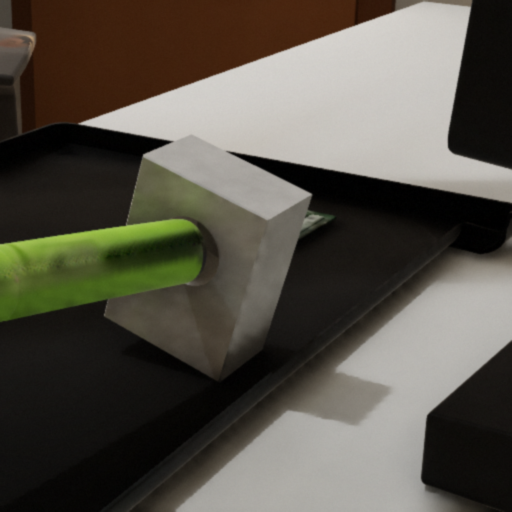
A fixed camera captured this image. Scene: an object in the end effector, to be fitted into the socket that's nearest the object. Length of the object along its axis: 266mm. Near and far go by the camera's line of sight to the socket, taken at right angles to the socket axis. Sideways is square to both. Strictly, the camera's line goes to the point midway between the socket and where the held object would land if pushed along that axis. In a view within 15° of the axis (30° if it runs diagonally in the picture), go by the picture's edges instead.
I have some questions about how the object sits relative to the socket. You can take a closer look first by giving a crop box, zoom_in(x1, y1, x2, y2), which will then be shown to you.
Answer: zoom_in(0, 110, 310, 420)
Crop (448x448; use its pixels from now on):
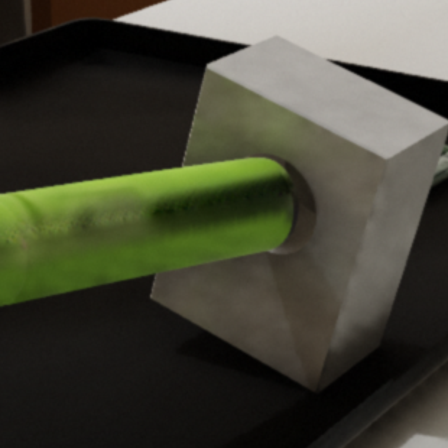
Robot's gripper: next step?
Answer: Tilt the object's tail end 13° toward the bottom of the picture and 4° to the near side, pivoting on its leading end. Shift the object 1.4 mm to the far side. Then push it straight in.
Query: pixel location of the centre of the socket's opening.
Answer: [271, 204]
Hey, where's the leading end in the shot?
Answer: [268, 202]
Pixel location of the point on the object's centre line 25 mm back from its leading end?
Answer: [180, 217]
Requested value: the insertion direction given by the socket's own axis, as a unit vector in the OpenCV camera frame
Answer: [0.48, -0.30, 0.82]
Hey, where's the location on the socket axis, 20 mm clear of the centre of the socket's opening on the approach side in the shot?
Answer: [217, 234]
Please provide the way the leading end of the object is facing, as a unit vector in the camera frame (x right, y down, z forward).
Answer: [0.63, -0.12, 0.77]
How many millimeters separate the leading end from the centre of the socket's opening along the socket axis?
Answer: 2.5 mm
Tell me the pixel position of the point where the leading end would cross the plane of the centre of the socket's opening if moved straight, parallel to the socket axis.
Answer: [274, 198]
